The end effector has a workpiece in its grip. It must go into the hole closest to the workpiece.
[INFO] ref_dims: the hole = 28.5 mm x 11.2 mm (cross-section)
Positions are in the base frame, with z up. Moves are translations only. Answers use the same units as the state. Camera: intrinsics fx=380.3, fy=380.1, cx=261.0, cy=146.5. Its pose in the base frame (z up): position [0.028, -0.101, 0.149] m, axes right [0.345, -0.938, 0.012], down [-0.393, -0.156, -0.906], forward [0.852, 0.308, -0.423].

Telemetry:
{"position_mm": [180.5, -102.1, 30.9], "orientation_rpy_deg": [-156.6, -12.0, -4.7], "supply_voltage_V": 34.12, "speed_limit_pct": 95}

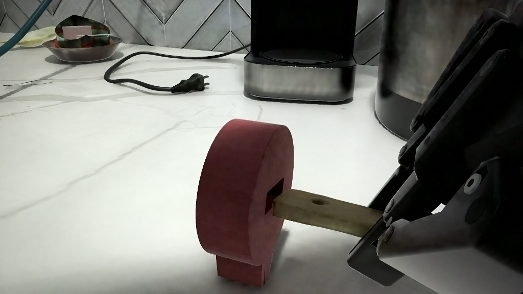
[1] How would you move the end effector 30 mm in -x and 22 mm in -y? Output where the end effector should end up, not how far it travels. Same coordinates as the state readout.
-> [150.5, -124.1, 30.9]
